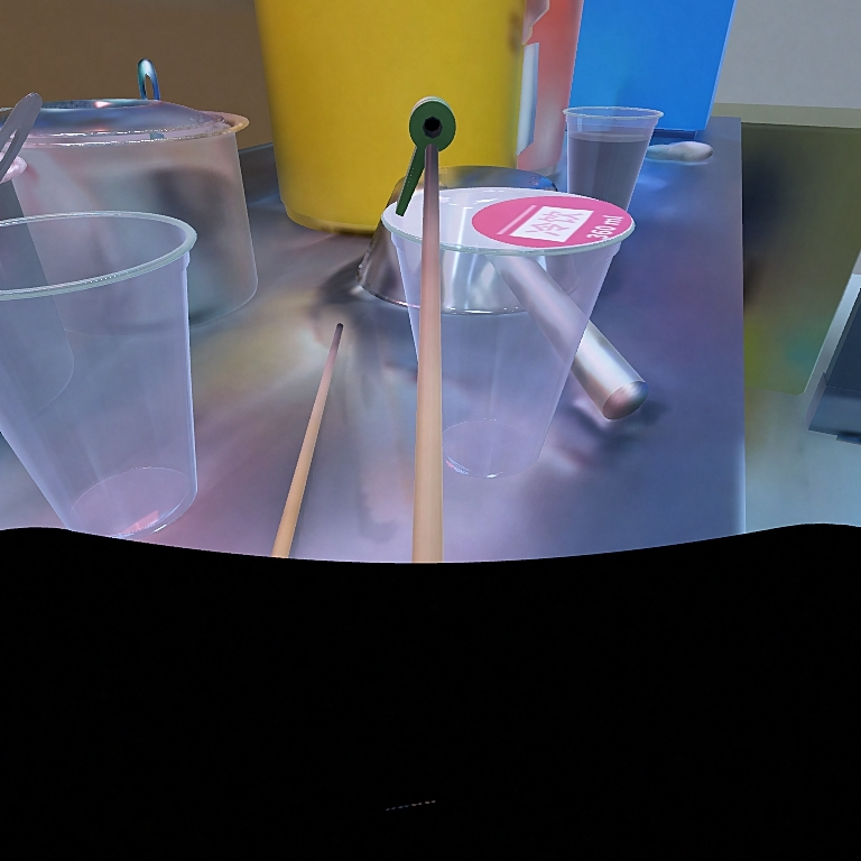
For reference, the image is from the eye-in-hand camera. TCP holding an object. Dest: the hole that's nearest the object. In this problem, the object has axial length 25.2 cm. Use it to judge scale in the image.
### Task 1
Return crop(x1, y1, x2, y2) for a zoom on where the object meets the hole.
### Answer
crop(380, 100, 500, 220)
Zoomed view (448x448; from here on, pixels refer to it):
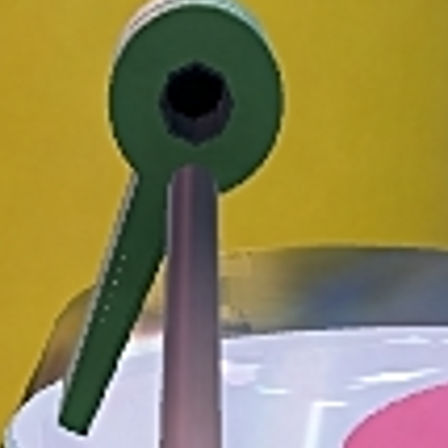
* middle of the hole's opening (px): (195, 104)
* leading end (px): (193, 188)
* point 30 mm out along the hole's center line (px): (200, 149)
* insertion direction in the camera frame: [-0.01, -0.55, 0.84]

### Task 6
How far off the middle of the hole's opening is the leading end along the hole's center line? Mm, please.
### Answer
Unclear from nearly end-on: roughly 0 to 20 mm. A side view would settle it.
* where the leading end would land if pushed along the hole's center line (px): (191, 165)

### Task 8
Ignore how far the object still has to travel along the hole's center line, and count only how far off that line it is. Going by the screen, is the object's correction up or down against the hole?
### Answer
The correction is up on the screen.

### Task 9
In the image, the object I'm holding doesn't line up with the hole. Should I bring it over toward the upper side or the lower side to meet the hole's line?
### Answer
upper

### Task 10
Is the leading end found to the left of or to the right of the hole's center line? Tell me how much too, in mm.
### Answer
0 mm

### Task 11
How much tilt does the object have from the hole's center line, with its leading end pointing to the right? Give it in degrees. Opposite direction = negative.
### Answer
1

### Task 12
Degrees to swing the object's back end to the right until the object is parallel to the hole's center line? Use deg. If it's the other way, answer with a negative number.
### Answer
1

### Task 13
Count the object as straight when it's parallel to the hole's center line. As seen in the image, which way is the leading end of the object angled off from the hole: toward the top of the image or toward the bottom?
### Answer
top
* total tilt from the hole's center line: 20°
